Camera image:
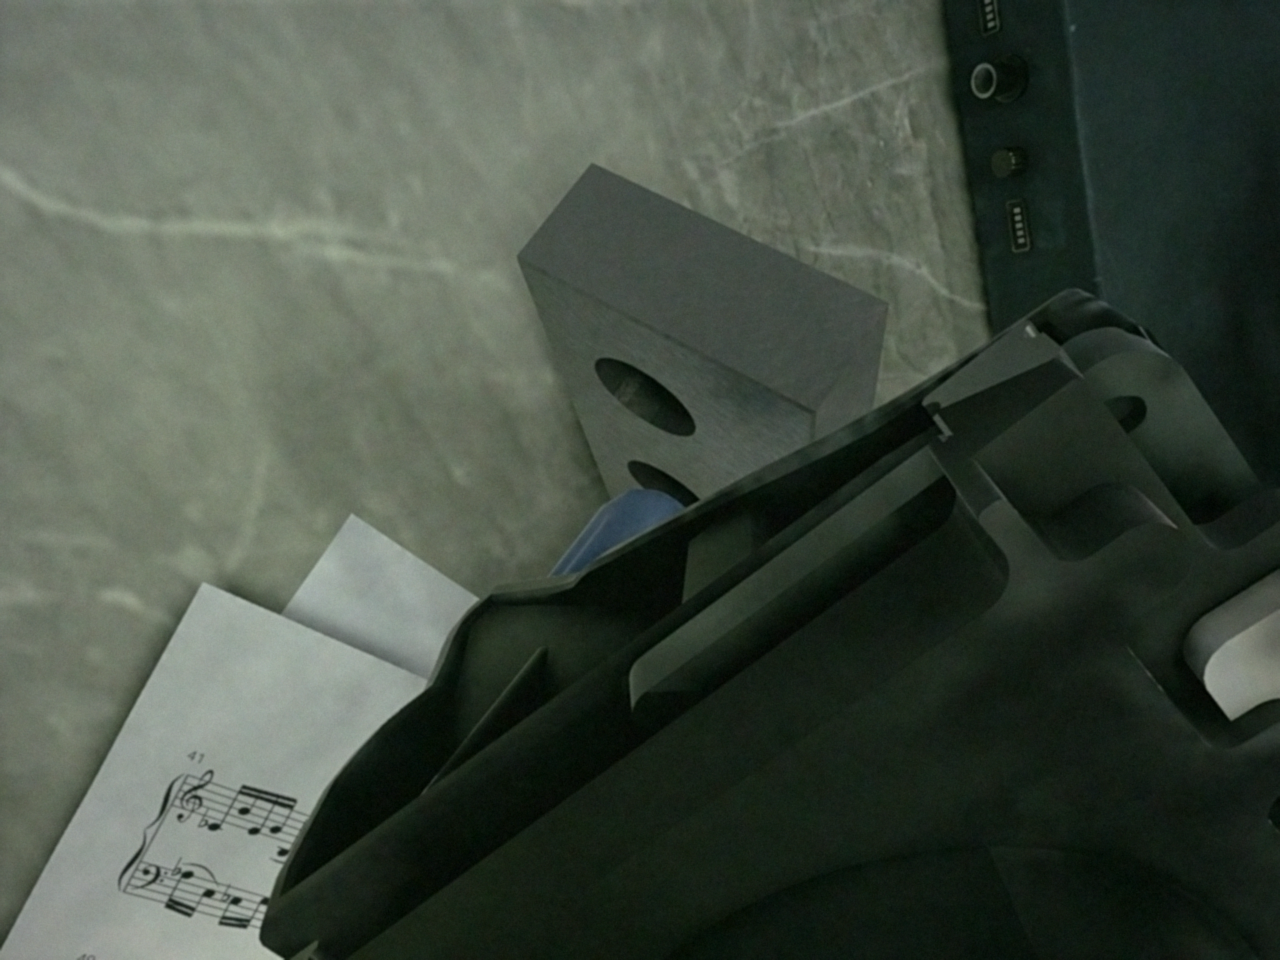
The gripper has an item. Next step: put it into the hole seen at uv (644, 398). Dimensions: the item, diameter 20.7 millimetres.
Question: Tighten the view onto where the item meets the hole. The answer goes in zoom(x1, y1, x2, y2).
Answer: zoom(460, 210, 840, 590)
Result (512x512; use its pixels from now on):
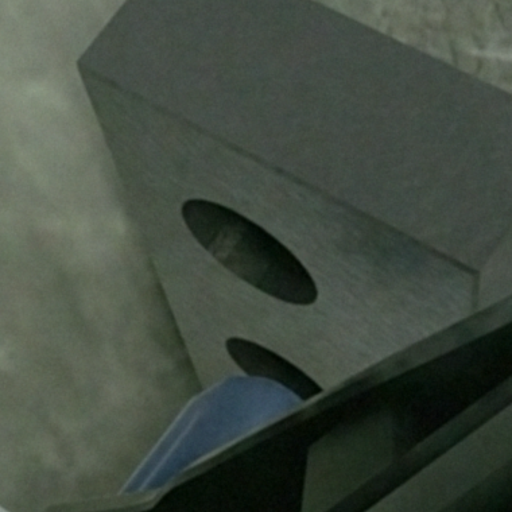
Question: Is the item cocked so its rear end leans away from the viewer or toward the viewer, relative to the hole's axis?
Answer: toward
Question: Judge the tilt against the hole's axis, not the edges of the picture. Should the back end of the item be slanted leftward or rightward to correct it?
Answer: It should be slanted rightward.
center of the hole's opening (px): (248, 253)
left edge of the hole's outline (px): (181, 205)
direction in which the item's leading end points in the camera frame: [0.58, -0.76, 0.30]
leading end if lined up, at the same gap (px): (188, 336)
